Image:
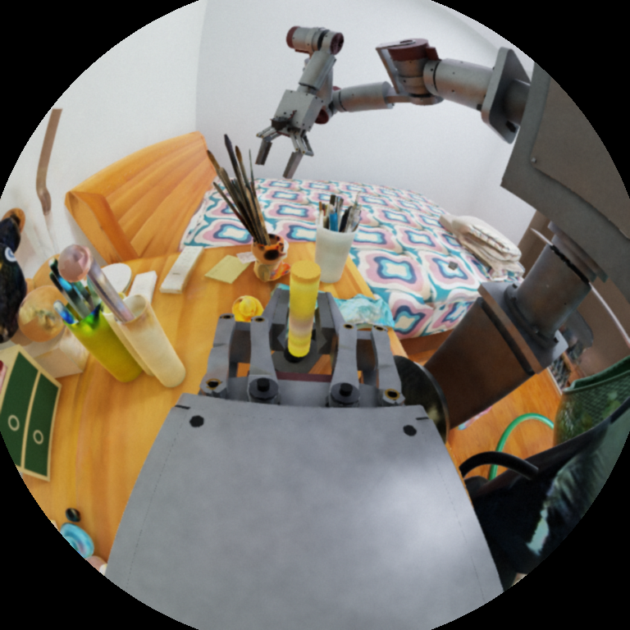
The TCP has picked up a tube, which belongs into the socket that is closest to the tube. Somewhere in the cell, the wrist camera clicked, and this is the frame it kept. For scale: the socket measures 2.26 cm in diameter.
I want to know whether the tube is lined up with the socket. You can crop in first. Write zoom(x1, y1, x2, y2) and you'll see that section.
zoom(230, 300, 340, 410)
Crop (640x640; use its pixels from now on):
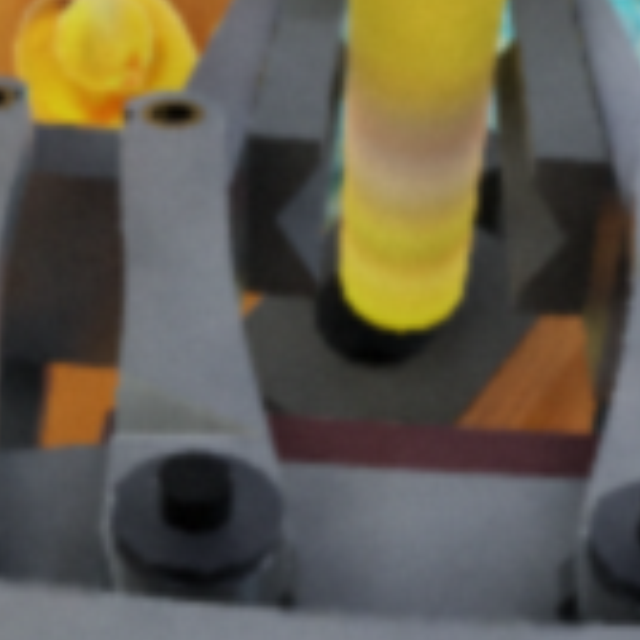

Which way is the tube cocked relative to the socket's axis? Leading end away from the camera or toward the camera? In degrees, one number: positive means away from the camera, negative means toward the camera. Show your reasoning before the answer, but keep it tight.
Leading end at [402, 279]
50 mm back along its center line: [418, 98]
If it were straight, that would be at [426, 94]
The difference has a component of 4.8 px toward the camera
At about 4.88 px/mm, that's 4.8 / 4.88 = 1.0 mm
Its back end leans asin(1.0 / 50) = 1° that way, so its leading end points away from the camera
So: 1

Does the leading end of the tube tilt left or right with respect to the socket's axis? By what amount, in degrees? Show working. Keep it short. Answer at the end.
Leading end at [402, 279]
50 mm back along its center line: [418, 98]
If it were straight, that would be at [426, 94]
The difference has a component of 8.0 px left
At about 6.58 px/mm, that's 8.0 / 6.58 = 1.2 mm
Its back end leans asin(1.2 / 50) = 1° that way, so its leading end points right
So: Right, 1 degree

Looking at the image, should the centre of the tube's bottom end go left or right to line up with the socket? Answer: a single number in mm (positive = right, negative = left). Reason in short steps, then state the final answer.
Leading end at [402, 279], socket at [376, 313]
Gap along the axis ≈ 7.9 mm
Pushed straight in, it lands at [399, 303]
Its miss has a component of 22.3 px right
Scale that way ≈ 5.42 px/mm
Offset = 22.3 / 5.42 = 4.1 mm
So: -4.1

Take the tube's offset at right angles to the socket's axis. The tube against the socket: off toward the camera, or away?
away

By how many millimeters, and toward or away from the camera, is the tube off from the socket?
2.9 mm away from the camera.
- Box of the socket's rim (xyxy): [314, 263, 436, 366]
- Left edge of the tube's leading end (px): [341, 272]
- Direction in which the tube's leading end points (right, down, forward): [-0.10, 0.66, 0.74]
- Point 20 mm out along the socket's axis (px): [382, 250]
